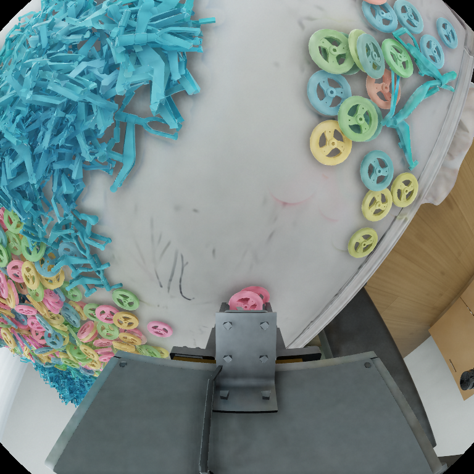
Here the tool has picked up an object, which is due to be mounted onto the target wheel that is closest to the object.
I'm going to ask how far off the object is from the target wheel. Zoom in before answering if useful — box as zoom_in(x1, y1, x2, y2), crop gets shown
zoom_in(200, 250, 300, 350)
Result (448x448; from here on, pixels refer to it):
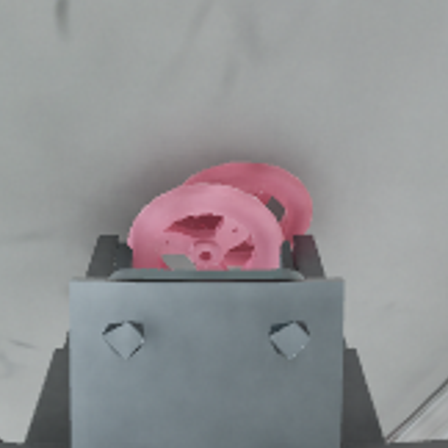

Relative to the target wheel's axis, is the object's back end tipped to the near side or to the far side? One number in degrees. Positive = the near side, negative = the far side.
+11

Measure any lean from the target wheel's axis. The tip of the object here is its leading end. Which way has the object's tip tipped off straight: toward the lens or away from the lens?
Away from the lens, by 11°.

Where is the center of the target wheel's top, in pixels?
(240,225)

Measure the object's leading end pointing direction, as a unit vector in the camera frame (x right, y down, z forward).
[0.04, -0.38, 0.93]

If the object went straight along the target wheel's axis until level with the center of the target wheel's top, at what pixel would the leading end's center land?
(204,221)

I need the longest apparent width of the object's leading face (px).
151

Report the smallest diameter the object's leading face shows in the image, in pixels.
113

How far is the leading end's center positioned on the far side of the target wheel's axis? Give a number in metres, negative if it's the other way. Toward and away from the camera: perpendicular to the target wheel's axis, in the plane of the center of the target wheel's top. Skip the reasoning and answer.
-0.0026

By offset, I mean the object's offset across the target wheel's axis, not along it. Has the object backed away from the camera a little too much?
No

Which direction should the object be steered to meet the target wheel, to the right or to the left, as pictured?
It should be steered to the right.

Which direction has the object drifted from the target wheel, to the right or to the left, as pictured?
It has drifted to the left.

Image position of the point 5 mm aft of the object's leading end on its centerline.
(205,256)

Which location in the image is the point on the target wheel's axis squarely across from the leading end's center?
(242,244)

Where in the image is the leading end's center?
(205,240)

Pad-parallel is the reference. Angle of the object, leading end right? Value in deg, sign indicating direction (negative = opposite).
0

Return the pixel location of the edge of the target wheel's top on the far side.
(244,269)
